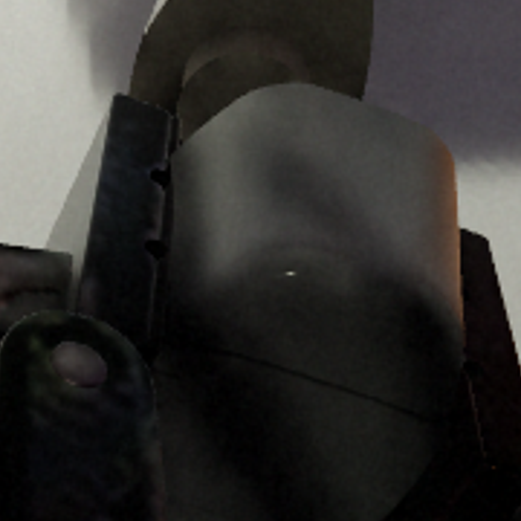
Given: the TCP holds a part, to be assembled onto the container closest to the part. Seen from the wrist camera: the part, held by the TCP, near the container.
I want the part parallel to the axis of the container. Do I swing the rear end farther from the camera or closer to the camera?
closer
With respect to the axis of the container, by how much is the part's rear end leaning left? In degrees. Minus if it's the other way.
1
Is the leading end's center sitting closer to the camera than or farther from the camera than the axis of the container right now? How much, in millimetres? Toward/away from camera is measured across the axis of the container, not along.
closer, 0.4 mm
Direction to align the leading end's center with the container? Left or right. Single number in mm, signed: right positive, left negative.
-4.1
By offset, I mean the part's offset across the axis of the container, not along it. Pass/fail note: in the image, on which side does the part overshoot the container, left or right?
Right
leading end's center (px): (274, 262)
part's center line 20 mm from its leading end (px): (265, 421)
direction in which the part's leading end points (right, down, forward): [0.07, -0.60, 0.80]
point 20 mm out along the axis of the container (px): (240, 178)
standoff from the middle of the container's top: 42.2 mm
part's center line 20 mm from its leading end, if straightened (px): (273, 366)
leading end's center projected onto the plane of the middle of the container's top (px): (276, 117)
